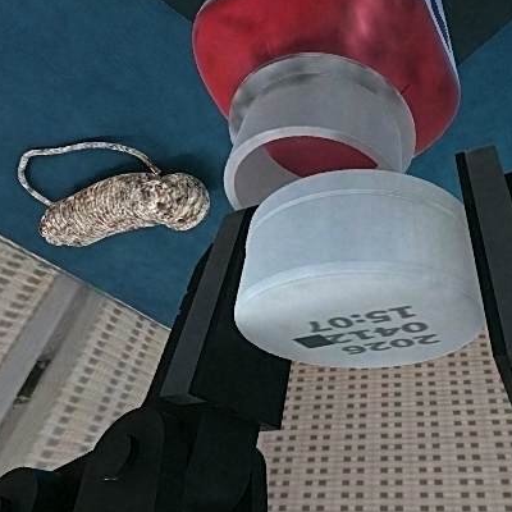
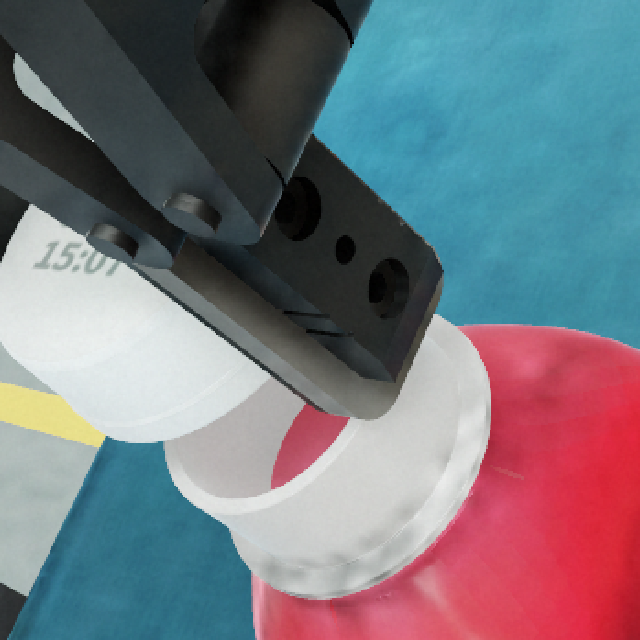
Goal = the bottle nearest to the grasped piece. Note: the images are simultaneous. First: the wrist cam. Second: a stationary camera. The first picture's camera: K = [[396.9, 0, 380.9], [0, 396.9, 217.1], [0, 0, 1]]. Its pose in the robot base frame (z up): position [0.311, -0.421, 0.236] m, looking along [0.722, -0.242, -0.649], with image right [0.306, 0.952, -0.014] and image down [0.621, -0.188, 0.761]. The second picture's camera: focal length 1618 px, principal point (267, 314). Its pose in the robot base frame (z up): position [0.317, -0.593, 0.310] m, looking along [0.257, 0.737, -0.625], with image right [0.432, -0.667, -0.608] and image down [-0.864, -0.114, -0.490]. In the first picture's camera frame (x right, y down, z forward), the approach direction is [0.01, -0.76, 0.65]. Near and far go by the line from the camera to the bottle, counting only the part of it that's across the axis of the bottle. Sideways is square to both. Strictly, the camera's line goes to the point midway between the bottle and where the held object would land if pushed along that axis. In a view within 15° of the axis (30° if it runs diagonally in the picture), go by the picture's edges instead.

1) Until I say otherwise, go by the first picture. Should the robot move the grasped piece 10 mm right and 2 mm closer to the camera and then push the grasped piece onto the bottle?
Not yet. That move goes the wrong way. Swing the grasped piece's rear end 2° left and 3° closer to the camera, pivoting on its leading end. Move the grasped piece 10 mm left and 2 mm closer to the camera. Then guide it straight on.
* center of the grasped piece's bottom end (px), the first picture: (363, 244)
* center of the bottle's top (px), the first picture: (315, 199)
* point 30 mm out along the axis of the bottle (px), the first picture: (289, 352)
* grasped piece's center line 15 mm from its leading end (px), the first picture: (362, 322)
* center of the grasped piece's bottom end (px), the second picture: (203, 301)
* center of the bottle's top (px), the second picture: (269, 384)
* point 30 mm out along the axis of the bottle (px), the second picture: (101, 256)
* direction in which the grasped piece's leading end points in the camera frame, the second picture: [0.58, 0.55, 0.60]
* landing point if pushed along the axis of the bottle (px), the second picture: (245, 334)
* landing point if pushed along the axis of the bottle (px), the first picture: (365, 210)

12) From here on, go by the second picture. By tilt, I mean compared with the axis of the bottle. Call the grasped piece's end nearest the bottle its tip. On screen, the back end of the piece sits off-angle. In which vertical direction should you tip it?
Down

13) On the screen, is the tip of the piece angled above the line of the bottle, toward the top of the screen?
No
